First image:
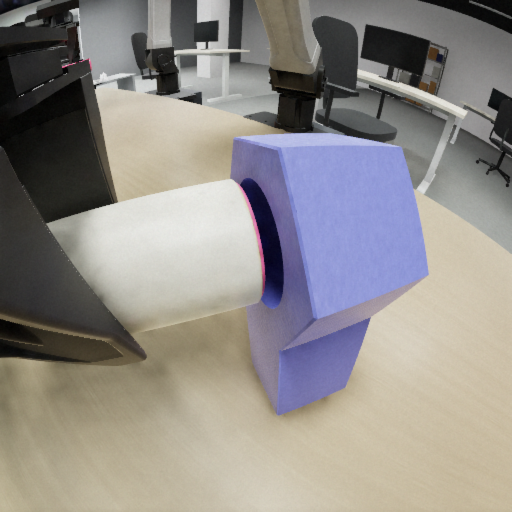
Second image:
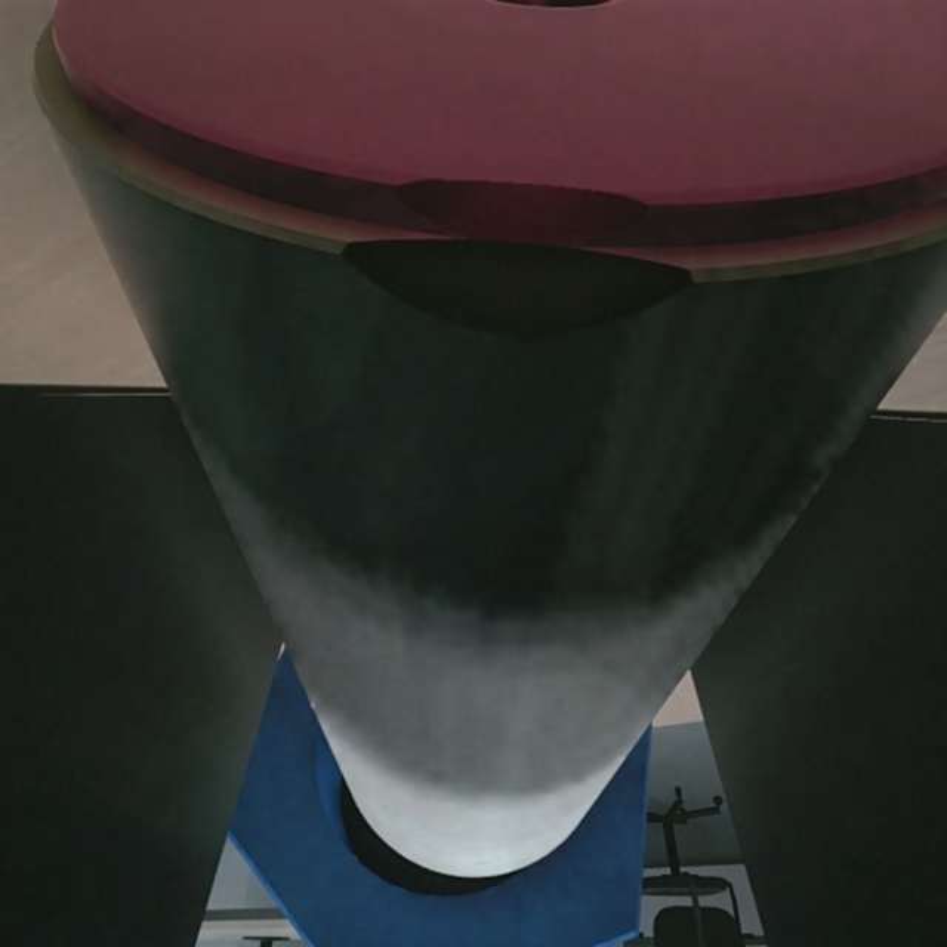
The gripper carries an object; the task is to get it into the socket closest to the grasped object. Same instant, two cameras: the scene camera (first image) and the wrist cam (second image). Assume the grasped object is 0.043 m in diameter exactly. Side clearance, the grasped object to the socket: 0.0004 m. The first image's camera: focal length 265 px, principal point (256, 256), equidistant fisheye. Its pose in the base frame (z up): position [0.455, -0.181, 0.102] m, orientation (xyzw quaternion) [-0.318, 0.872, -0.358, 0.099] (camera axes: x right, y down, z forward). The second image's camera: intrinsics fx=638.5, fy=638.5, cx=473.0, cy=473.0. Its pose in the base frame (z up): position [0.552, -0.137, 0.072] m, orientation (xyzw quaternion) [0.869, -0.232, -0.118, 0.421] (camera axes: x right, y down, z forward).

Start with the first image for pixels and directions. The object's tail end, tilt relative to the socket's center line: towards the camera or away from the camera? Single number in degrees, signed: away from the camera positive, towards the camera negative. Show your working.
If it were straight, the object would be seen about 76° from end-on
It's seen about 77° from end-on
Its tail end leans 77 - 76 = 1° away from the camera, so its leading end points towards the camera
Answer: 1
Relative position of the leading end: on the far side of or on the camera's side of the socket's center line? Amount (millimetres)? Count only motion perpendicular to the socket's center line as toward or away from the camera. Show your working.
The first image: leading end at (244, 240), socket at (255, 244)
The second image: leading end at (473, 726), socket at (448, 740)
Let g be the gap along the axis, d the offset away from the first image's camera, and s the offset downward in the first image
s ≈ -1.9 mm
In the first image it looks 3.6 mm out along the axis: 0.96 g + 0.28 d = 3.6
In the second image it looks 4.2 mm across the axis (right is positive): 0.74 d - 0.68 s = 4.2
Solving: g = 2.6 mm, d = 3.9 mm
Answer: far side, 3.9 mm
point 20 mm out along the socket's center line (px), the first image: (196, 256)
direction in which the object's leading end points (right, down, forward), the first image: [0.94, -0.22, 0.25]
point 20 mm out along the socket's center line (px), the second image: (447, 699)
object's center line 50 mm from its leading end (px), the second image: (487, 569)
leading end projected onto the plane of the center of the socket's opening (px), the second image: (472, 731)
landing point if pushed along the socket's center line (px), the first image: (251, 239)
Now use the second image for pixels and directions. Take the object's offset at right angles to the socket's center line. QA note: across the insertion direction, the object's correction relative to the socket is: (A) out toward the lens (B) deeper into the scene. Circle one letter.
A
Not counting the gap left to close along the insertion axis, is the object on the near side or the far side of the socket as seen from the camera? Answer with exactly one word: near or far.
far
